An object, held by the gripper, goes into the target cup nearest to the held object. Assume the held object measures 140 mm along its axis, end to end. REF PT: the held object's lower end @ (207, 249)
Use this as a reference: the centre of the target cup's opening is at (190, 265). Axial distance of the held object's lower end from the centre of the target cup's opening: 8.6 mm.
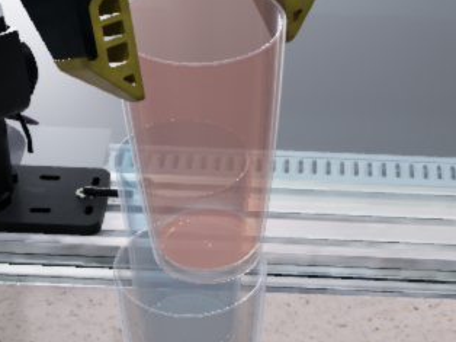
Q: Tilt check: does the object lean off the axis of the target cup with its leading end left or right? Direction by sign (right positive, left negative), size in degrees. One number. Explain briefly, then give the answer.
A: Leading end at (207, 249)
50 mm back along its center line: (204, 174)
If it were straight, that would be at (206, 174)
The difference has a component of 1.9 px left
At about 1.94 px/mm, that's 1.9 / 1.94 = 1.0 mm
Its back end leans asin(1.0 / 50) = 1° that way, so its leading end points right
=> 1

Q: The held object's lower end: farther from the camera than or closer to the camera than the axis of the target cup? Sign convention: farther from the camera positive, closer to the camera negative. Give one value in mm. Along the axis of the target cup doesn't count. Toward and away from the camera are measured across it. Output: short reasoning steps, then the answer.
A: Leading end at (207, 249), target cup at (190, 265)
Gap along the axis ≈ 8.6 mm
Pushed straight in, it lands at (208, 261)
Its miss has a component of 3.1 px farther from the camera
Scale that way ≈ 1.19 px/mm
Offset = 3.1 / 1.19 = 2.6 mm
=> 2.6

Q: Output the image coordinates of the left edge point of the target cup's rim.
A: (117, 266)

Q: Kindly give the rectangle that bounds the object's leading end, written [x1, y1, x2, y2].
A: [153, 216, 261, 284]

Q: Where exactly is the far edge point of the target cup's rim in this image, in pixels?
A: (190, 220)

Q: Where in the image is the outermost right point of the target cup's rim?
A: (263, 263)

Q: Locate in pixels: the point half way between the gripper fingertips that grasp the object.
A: (212, 72)

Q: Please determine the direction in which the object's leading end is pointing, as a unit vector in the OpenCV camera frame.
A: [-0.01, 0.80, 0.60]
